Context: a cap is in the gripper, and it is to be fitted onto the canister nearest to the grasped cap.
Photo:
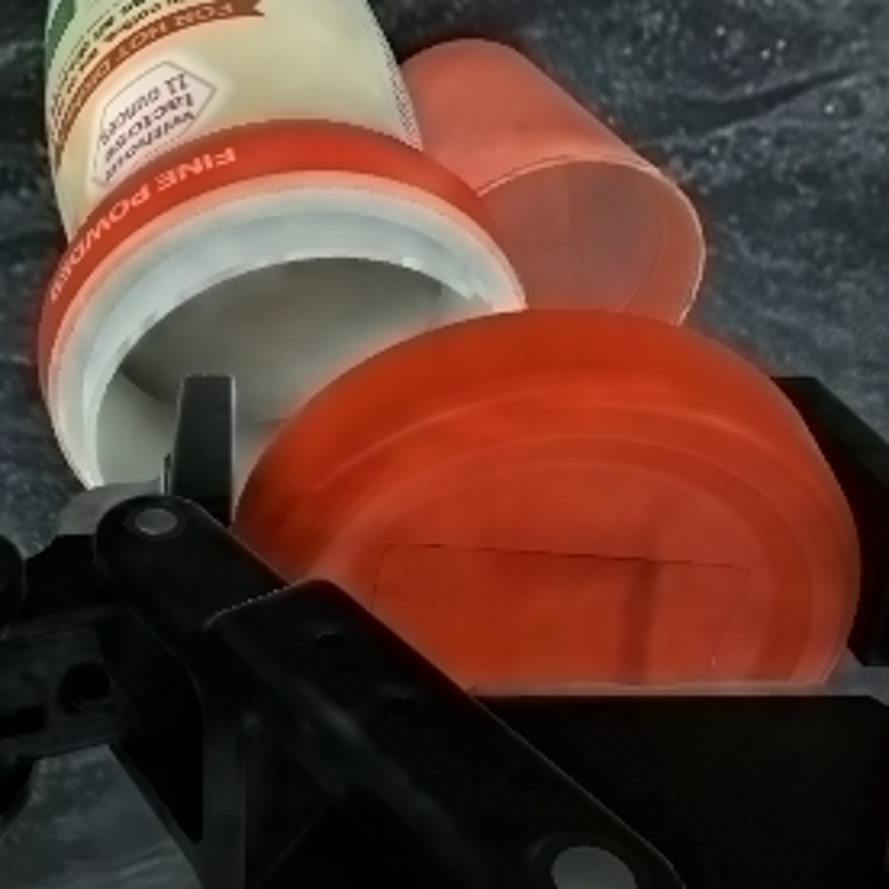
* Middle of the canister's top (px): [308, 431]
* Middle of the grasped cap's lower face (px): [523, 557]
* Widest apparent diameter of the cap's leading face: 599 px
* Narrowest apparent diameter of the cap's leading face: 439 px
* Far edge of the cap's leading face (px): [573, 743]
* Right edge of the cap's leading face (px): [825, 484]
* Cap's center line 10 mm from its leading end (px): [539, 618]
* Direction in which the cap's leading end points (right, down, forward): [-0.03, -0.52, 0.86]
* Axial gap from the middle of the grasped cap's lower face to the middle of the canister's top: 31 mm
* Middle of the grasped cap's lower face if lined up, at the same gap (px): [352, 598]
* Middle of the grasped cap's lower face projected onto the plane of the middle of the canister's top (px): [455, 397]
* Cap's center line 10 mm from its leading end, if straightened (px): [551, 622]
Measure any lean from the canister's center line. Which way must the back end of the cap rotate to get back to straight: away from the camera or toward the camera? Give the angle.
Away from the camera, 7°
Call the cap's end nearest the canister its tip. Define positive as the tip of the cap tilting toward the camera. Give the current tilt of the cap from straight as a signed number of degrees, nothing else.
-7
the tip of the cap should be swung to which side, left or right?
left
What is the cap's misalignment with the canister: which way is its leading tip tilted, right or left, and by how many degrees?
Right, 7 degrees
